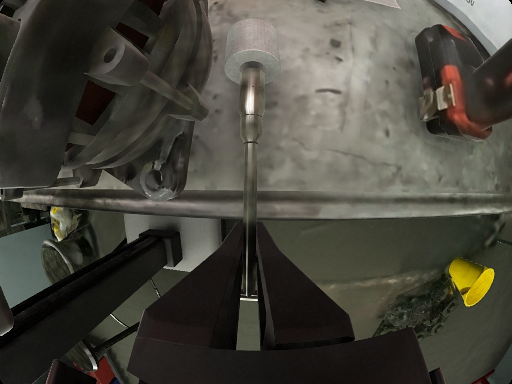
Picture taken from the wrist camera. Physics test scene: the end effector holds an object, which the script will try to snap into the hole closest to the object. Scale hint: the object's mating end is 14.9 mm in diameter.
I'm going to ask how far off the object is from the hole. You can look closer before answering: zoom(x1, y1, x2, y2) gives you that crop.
zoom(200, 50, 300, 150)
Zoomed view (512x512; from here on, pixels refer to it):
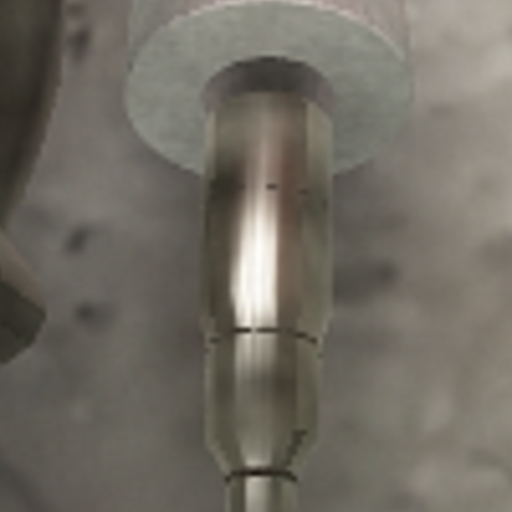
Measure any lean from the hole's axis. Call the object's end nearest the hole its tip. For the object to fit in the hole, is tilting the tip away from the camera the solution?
Yes
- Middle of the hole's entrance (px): (268, 101)
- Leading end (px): (268, 121)
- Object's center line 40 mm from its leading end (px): (262, 432)
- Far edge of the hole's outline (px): (268, 142)
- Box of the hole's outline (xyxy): [200, 56, 335, 142]
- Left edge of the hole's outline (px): (200, 102)
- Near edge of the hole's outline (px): (268, 56)
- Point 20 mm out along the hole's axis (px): (268, 232)
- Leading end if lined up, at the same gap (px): (268, 110)
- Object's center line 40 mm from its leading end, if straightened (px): (269, 412)
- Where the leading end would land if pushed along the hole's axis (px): (268, 112)
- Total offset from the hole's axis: 2.0 mm
